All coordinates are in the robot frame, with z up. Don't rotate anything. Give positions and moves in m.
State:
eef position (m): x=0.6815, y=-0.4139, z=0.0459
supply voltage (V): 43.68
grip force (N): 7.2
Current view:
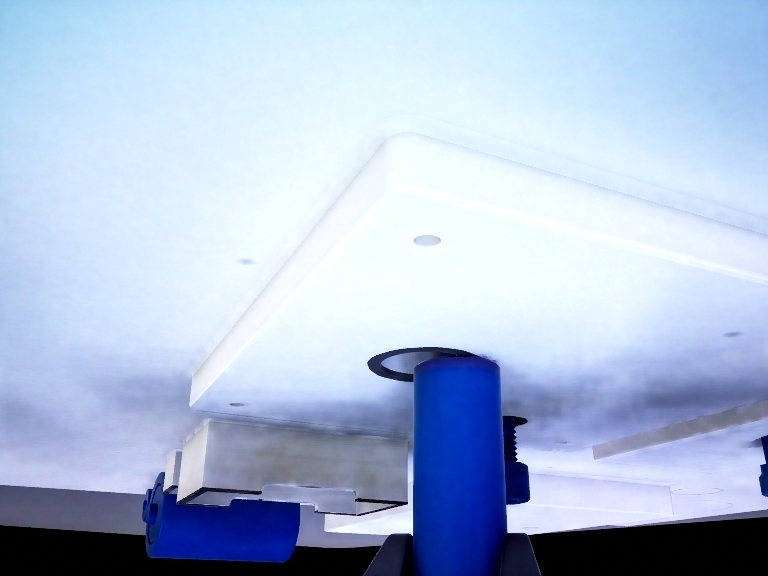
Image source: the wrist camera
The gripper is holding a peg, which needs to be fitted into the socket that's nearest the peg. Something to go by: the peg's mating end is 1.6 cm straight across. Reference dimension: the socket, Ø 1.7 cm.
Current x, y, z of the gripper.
x=0.6815, y=-0.4139, z=0.0459
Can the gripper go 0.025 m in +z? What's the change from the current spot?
x=0.0000, y=0.0000, z=0.0250
